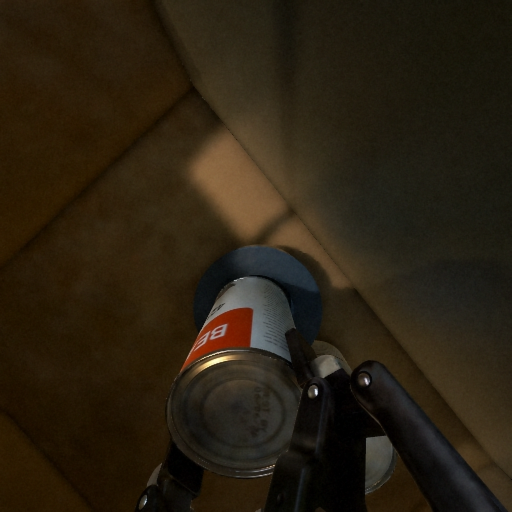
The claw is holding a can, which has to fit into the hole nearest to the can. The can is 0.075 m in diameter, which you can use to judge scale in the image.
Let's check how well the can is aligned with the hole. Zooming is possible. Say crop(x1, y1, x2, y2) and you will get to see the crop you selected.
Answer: crop(160, 220, 380, 440)
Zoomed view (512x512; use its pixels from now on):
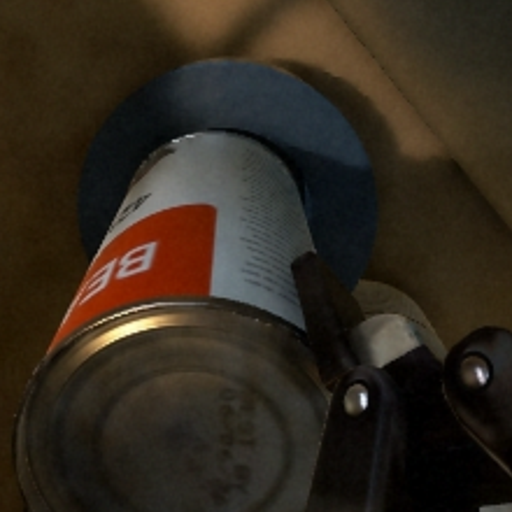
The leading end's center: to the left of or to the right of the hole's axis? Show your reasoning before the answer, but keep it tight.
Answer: Leading end at [213, 215], hole at [225, 212]
Gap along the axis ≈ 9.6 mm
Pushed straight in, it lands at [215, 207]
Its miss has a component of 10.1 px to the left
Scale that way ≈ 2.27 px/mm
Offset = 10.1 / 2.27 = 4.4 mm
Answer: Left
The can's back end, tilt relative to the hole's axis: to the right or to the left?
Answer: Right
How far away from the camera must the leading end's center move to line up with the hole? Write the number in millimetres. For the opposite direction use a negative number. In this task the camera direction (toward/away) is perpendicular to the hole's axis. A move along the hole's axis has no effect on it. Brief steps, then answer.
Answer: Leading end at [213, 215], hole at [225, 212]
Gap along the axis ≈ 9.6 mm
Pushed straight in, it lands at [215, 207]
Its miss has a component of 2.6 px nearer to the camera
Scale that way ≈ 2.2 px/mm
Offset = 2.6 / 2.2 = 1.2 mm
Answer: +1.2
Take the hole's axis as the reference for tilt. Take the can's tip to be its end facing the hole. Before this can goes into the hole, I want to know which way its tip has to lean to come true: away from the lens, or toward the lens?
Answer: Away from the lens
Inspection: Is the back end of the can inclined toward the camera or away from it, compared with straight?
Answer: The back end is inclined 6° away from the camera.
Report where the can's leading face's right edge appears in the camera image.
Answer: [301, 230]
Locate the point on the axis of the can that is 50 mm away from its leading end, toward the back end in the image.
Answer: [207, 286]
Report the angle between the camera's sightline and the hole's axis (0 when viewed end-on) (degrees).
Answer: 20°
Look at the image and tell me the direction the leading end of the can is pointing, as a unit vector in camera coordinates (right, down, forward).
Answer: [0.02, -0.20, 0.98]
